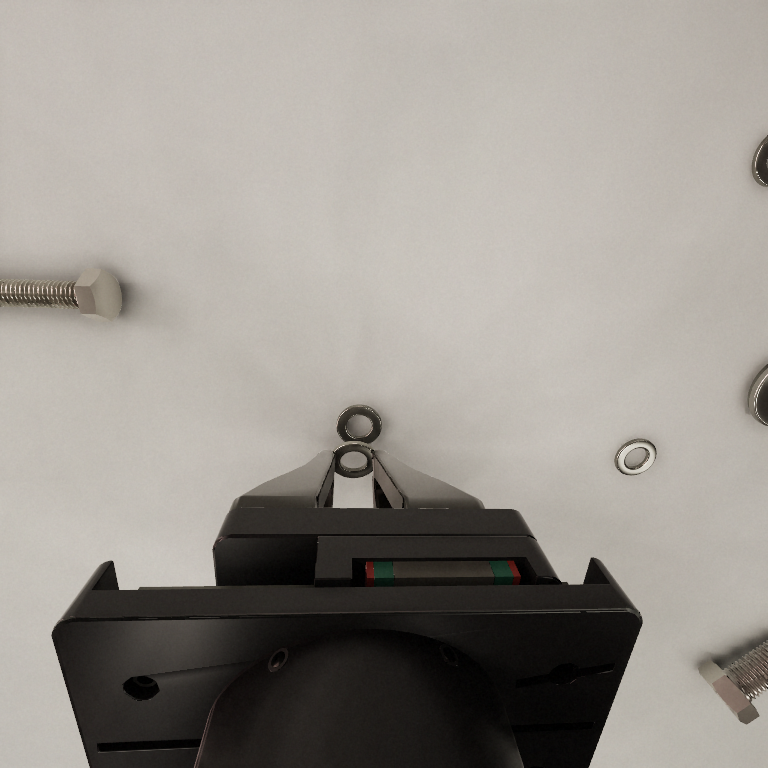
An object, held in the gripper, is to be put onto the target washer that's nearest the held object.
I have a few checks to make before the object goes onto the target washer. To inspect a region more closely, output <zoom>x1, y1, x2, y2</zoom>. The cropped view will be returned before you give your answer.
<zoom>300, 370, 410, 480</zoom>
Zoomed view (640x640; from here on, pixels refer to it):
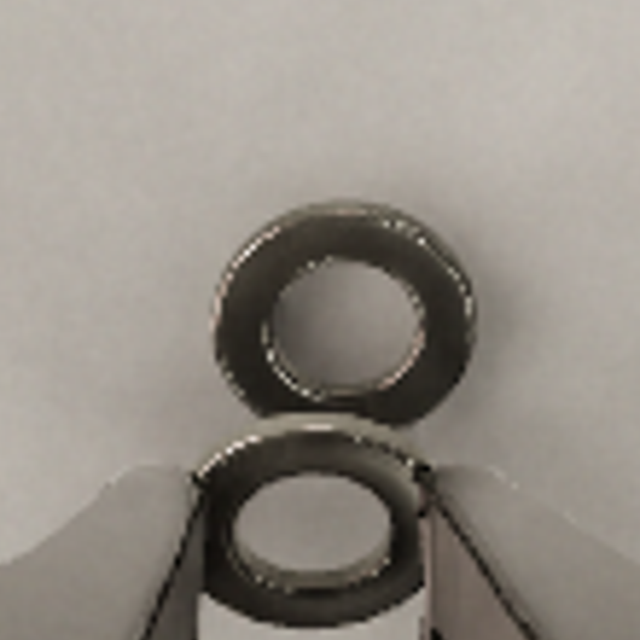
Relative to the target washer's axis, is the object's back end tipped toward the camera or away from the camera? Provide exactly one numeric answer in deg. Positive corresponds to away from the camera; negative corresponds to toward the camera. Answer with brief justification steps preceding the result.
If it were straight, the object would be seen about 32° from end-on
It's seen about 44° from end-on
Its back end leans 44 - 32 = 12° away from the camera, so its leading end points toward the camera
=> 12
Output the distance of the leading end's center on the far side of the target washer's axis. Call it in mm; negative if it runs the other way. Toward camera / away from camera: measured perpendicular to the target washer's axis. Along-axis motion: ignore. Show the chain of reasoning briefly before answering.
Leading end at (313, 515), target washer at (344, 331)
Gap along the axis ≈ 11.5 mm
Pushed straight on, it lands at (311, 431)
Its miss has a component of 98.6 px away from the camera
Scale that way ≈ 11.84 px/mm
Offset = 98.6 / 11.84 = 8.3 mm
=> 8.3
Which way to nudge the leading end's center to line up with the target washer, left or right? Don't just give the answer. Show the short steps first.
Leading end at (313, 515), target washer at (344, 331)
Gap along the axis ≈ 11.5 mm
Pushed straight on, it lands at (311, 431)
Its miss has a component of 37.7 px left
Scale that way ≈ 13.52 px/mm
Offset = 37.7 / 13.52 = 2.8 mm
=> right
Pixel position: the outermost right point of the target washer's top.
(478, 325)
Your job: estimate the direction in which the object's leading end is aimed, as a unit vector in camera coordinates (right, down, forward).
[-0.06, -0.56, 0.82]
